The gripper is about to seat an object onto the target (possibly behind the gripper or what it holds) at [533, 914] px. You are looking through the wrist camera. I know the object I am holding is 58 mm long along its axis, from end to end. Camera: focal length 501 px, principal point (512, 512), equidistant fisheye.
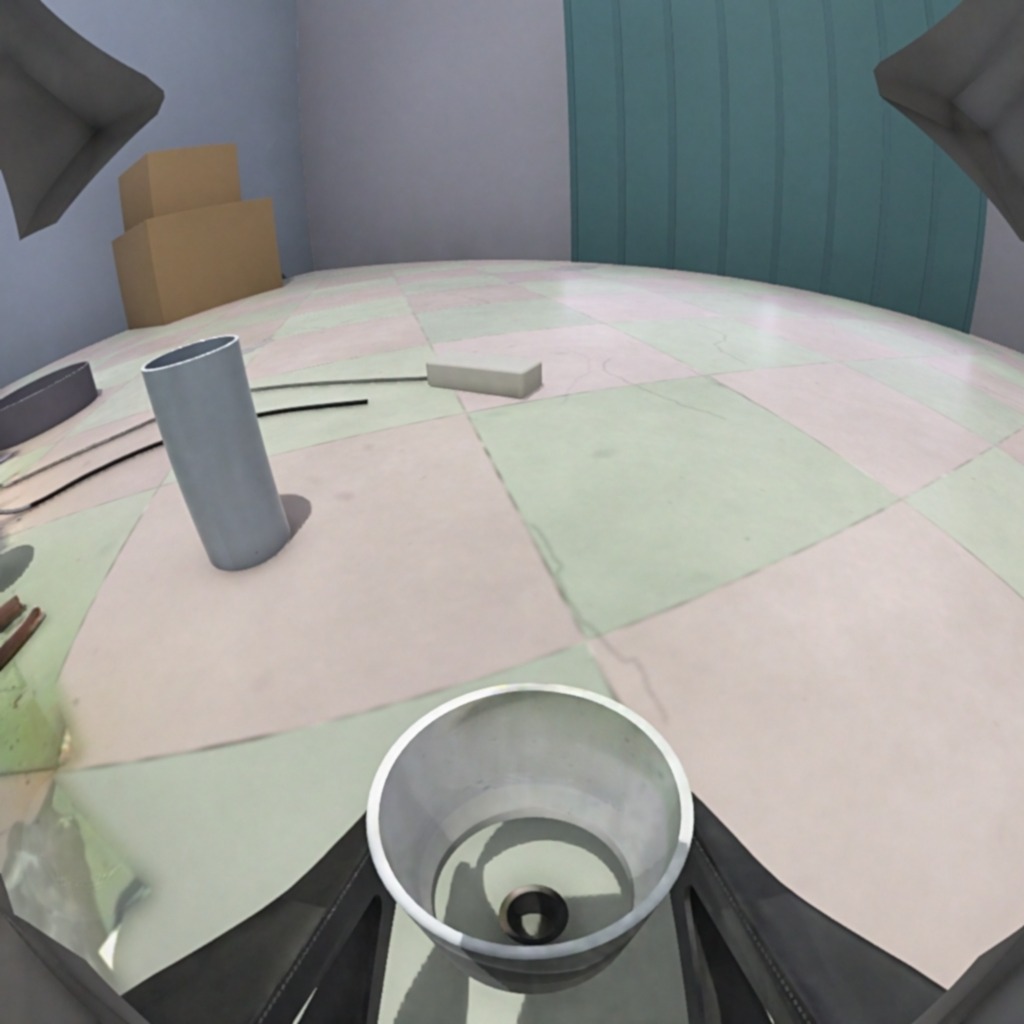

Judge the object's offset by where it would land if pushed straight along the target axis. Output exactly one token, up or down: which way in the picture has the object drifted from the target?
up
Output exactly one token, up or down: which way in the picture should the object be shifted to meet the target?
down
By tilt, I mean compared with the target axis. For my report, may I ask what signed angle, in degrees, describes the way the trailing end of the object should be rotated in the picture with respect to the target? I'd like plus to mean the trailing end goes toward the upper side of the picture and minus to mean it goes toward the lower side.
-4°
